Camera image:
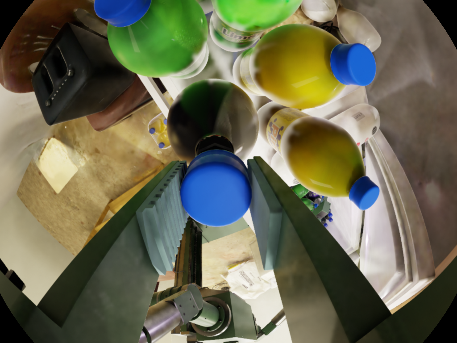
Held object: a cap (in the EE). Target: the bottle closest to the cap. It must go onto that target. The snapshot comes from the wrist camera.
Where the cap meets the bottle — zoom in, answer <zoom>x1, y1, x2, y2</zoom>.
<zoom>160, 130, 280, 250</zoom>
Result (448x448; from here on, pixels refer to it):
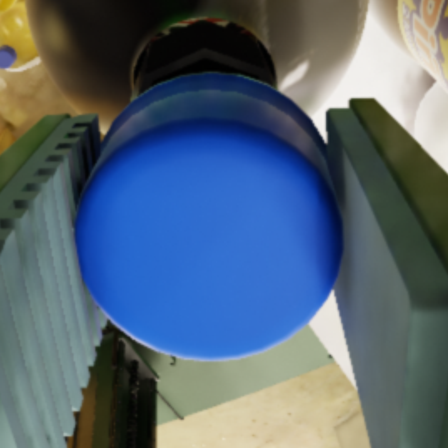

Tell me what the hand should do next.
Swing the cap's rear end 4° right and 10° to the far side, pivoting on its leading end. Then guide it straight on.
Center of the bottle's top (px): (207, 125)
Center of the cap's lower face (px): (213, 190)
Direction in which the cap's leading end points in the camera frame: [-0.02, -0.33, 0.94]
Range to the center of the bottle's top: 10.4 cm
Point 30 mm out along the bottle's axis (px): (217, 239)
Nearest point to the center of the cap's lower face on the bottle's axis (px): (212, 190)
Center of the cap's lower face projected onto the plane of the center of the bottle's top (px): (208, 126)
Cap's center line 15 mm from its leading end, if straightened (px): (219, 260)
